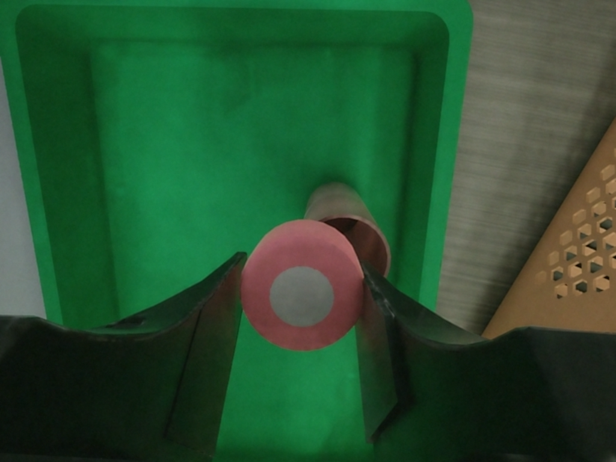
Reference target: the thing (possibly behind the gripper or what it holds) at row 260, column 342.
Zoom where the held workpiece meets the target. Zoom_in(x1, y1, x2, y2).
zoom_in(220, 140, 480, 400)
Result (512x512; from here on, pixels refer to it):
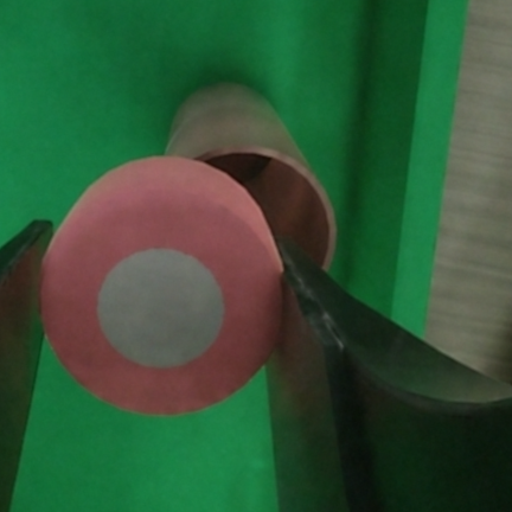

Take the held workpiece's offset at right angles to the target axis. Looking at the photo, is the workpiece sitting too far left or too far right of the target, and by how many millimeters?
Too far left, 16.0 mm

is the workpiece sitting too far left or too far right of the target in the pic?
too far left

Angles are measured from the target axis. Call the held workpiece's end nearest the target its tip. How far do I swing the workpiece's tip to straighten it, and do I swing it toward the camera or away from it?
3°, toward the camera

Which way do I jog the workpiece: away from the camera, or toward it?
toward
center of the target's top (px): [241, 237]
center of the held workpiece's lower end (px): [166, 261]
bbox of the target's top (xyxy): [147, 145, 336, 323]
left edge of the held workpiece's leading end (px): [59, 262]
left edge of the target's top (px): [146, 238]
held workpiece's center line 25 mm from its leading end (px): [160, 309]
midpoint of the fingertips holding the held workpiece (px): [167, 220]
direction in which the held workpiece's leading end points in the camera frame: [0.03, -0.21, 0.98]
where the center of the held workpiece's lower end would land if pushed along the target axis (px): [168, 244]
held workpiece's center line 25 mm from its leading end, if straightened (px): [159, 315]
